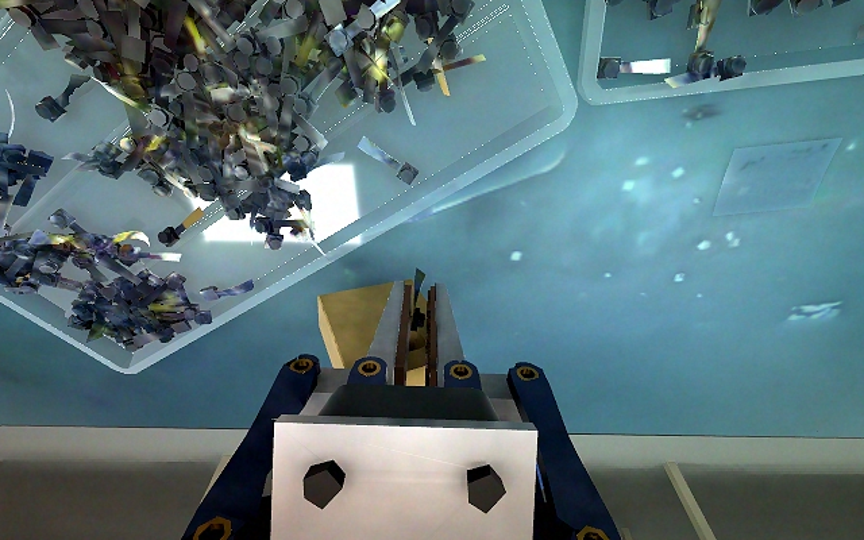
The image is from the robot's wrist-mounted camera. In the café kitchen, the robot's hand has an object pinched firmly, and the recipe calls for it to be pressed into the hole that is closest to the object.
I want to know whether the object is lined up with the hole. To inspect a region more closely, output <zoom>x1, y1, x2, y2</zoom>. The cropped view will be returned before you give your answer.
<zoom>330, 240, 470, 380</zoom>
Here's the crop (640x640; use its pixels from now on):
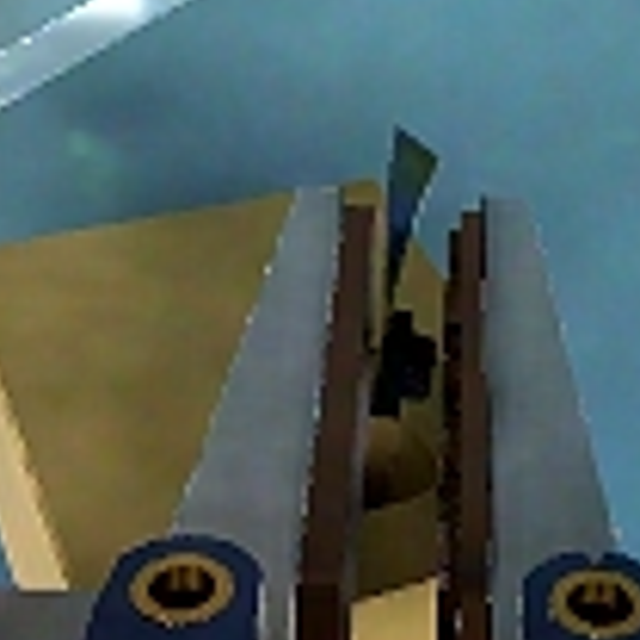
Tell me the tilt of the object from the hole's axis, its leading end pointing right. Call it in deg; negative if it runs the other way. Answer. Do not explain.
-1
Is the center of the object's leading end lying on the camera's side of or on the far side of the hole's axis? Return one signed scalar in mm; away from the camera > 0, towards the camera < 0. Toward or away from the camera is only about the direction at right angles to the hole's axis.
-1
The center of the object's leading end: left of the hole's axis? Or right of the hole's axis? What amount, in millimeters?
2 mm right
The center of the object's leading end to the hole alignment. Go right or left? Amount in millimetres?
2 mm left
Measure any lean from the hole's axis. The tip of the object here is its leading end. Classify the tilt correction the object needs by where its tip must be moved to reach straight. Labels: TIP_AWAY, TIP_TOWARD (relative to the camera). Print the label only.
TIP_AWAY
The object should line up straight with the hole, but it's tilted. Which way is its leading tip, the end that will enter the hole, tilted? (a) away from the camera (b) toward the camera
b
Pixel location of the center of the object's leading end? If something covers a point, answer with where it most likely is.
(398, 396)
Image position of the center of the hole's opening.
(373, 456)
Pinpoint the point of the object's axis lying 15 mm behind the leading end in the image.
(419, 271)
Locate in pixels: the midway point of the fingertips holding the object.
(408, 310)
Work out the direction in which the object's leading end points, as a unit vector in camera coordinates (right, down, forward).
[-0.15, 0.84, 0.52]
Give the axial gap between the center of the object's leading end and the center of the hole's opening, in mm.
9
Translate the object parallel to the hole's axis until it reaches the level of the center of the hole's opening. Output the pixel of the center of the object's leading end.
(387, 465)
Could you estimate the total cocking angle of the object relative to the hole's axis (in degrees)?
3
